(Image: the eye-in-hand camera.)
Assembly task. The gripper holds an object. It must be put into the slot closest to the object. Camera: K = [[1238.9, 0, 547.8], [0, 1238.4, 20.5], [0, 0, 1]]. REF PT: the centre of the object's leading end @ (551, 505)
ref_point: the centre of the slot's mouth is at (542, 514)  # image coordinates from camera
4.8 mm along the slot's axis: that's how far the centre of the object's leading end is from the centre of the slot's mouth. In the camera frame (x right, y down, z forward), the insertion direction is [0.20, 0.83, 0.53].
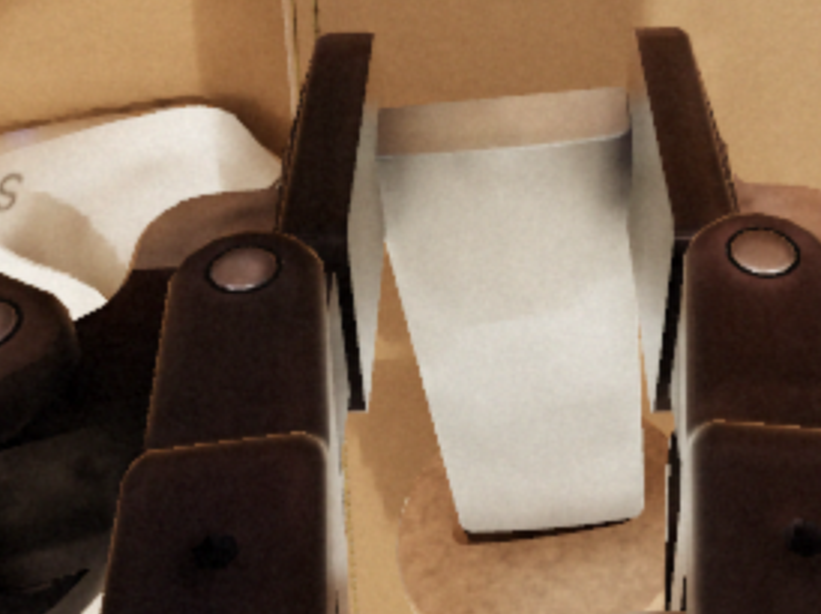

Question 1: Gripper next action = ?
Tilt the object's back end 4° left and 13° away from the camera, pivoting on its leading end. Shift the object 2 mm left and 3 mm away from the camera. Then slide it straight in.

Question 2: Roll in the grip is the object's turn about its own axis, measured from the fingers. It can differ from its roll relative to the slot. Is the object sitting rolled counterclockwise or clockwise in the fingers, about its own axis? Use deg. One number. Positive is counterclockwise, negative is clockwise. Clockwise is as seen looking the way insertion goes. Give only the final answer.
1
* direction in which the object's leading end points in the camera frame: [0.07, 0.72, 0.69]
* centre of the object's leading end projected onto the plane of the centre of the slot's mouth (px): (557, 524)
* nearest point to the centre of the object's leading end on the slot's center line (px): (536, 495)
